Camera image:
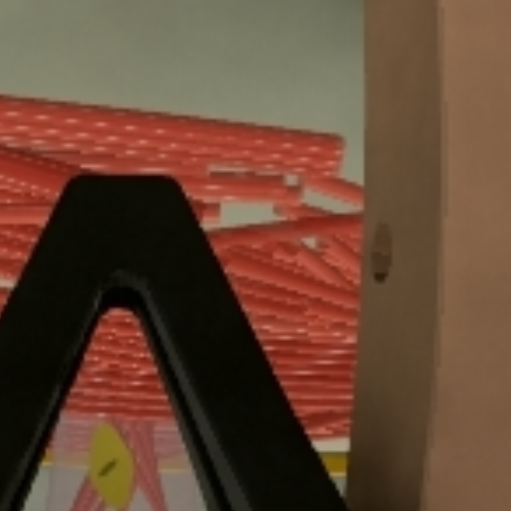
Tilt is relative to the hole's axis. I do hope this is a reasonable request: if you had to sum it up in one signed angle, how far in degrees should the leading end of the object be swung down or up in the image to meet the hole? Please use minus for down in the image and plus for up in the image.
+12°
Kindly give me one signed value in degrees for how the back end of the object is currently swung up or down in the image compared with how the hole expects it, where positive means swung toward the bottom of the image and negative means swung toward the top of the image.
-12°
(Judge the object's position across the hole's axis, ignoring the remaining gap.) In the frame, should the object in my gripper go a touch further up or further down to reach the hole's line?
down
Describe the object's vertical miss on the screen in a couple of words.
Too far up
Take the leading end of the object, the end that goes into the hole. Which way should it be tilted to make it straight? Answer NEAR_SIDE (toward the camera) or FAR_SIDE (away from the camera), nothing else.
FAR_SIDE
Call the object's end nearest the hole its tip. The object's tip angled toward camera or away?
toward
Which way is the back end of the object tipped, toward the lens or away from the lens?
Away from the lens
